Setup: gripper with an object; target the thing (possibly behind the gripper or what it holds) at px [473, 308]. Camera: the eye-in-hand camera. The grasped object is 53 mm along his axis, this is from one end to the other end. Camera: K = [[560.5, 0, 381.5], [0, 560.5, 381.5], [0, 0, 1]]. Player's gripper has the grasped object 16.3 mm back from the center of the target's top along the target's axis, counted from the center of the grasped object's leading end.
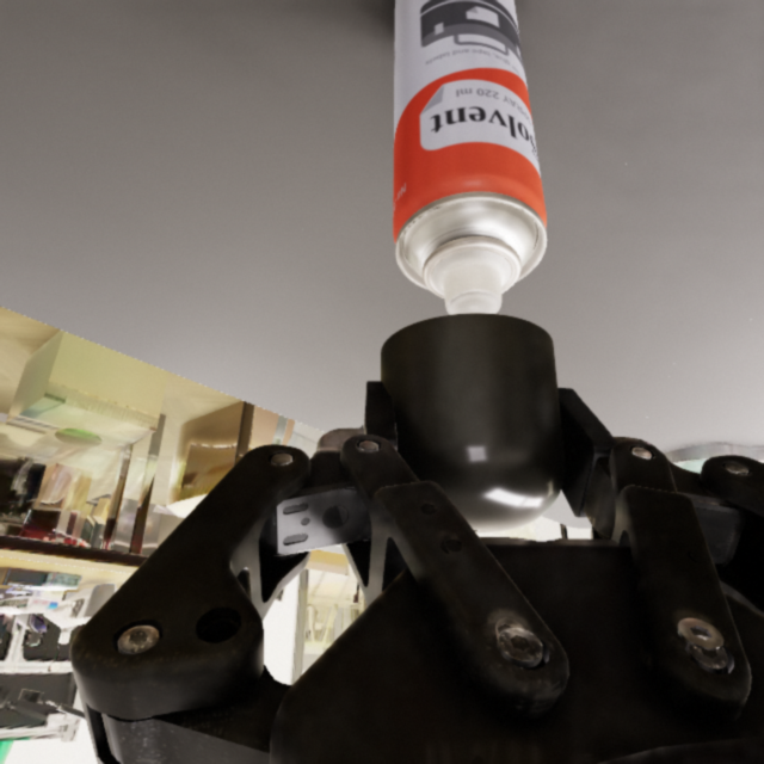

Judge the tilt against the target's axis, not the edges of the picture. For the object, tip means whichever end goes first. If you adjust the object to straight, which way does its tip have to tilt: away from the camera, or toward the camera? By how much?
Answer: Away from the camera, 5 degrees

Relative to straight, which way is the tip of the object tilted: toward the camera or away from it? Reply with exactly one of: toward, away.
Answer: toward

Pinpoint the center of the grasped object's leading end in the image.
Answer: [465, 353]

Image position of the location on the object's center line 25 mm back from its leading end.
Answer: [469, 431]

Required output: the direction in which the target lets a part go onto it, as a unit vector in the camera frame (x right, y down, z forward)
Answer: [0.02, -0.90, 0.45]

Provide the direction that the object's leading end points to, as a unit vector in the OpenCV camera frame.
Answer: [0.01, -0.93, 0.37]

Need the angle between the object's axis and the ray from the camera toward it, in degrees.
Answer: 66

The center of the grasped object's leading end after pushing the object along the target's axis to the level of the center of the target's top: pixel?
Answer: [462, 308]

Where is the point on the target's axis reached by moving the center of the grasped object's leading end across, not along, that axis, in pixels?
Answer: [476, 352]

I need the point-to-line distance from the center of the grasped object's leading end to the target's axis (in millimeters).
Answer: 3
